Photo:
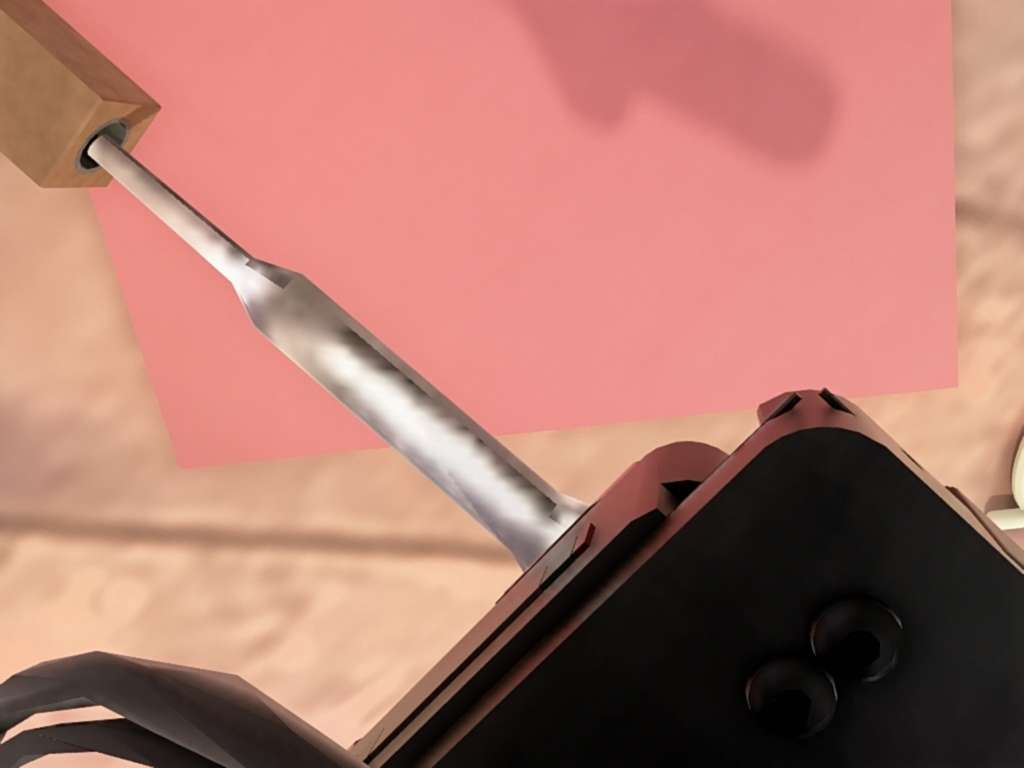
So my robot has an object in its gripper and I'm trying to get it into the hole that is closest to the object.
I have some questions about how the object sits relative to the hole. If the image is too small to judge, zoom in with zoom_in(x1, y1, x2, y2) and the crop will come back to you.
zoom_in(40, 50, 260, 270)
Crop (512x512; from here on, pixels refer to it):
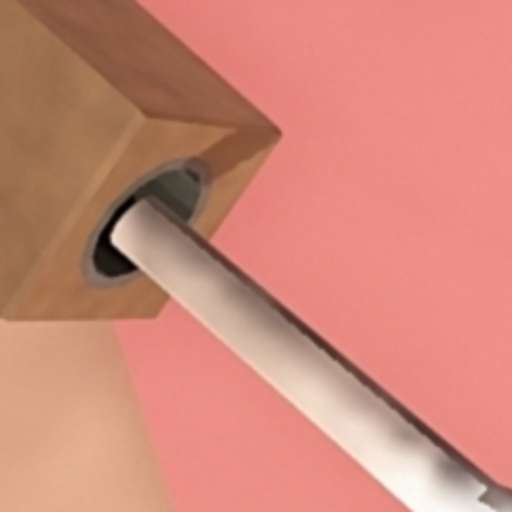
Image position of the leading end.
(133, 219)
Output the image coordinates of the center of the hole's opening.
(147, 223)
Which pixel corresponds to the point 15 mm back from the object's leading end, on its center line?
(316, 377)
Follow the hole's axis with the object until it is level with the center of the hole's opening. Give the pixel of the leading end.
(129, 215)
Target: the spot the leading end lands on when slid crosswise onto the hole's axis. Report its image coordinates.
(152, 227)
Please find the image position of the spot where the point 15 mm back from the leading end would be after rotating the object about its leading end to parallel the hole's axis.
(308, 374)
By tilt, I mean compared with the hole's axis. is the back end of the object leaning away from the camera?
yes
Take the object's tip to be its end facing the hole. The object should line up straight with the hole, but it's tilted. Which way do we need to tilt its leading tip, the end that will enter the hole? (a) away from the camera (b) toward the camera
a
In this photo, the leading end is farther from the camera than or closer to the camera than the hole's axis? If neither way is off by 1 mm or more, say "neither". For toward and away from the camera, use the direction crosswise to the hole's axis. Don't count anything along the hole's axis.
Closer
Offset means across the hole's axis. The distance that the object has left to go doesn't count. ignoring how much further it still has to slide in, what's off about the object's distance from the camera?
it's too close
